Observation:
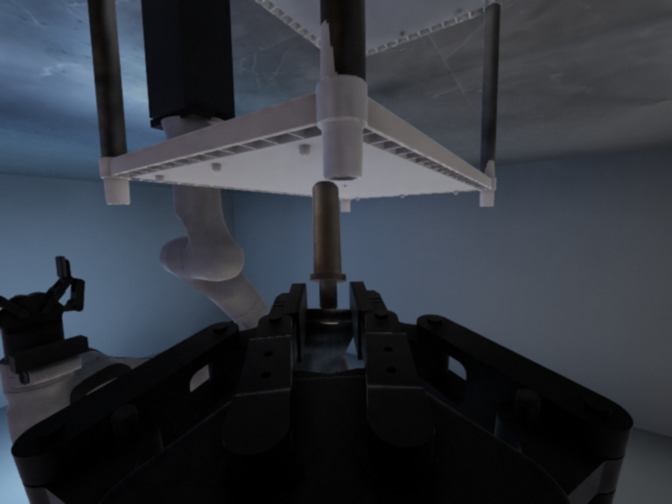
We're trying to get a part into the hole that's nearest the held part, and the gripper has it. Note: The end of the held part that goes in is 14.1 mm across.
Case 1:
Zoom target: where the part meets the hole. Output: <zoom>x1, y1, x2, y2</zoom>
<zoom>250, 170, 380, 300</zoom>
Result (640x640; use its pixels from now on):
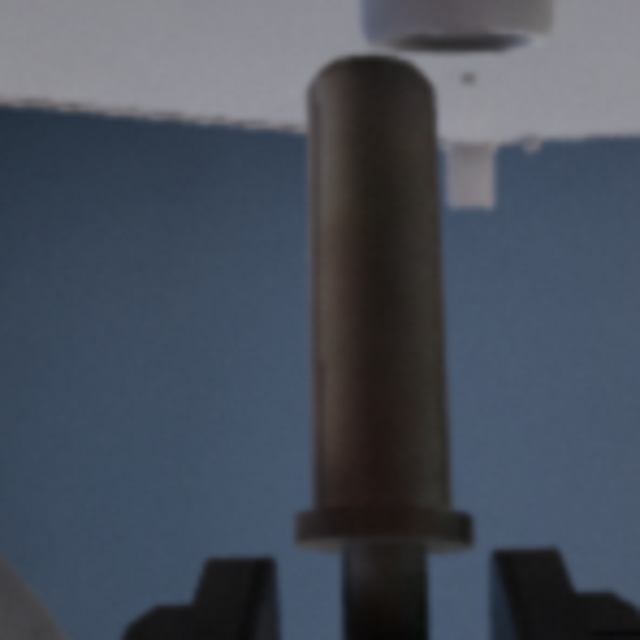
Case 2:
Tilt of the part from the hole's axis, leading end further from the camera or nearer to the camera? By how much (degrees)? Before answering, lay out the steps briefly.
If it were straight, the part would be seen about 83° from end-on
It's seen about 70° from end-on
Its tail end leans 83 - 70 = 13° nearer to the camera, so its leading end points further from the camera
Answer: 13° further
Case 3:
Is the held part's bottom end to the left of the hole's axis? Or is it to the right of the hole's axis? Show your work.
Leading end at [370, 70], hole at [458, 42]
Gap along the axis ≈ 2.1 mm
Pushed straight in, it lands at [369, 50]
Its miss has a component of 88.4 px to the left
Scale that way ≈ 9.48 px/mm
Offset = 88.4 / 9.48 = 9.3 mm
Answer: Left
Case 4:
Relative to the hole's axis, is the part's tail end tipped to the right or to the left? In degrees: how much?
1° left
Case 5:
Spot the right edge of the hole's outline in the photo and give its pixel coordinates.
[532, 41]
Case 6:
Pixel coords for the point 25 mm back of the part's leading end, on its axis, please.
[368, 298]
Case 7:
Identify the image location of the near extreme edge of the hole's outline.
[460, 32]
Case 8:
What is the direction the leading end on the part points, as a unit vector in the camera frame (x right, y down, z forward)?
[0.00, -0.99, 0.13]
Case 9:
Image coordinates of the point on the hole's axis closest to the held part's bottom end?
[458, 63]
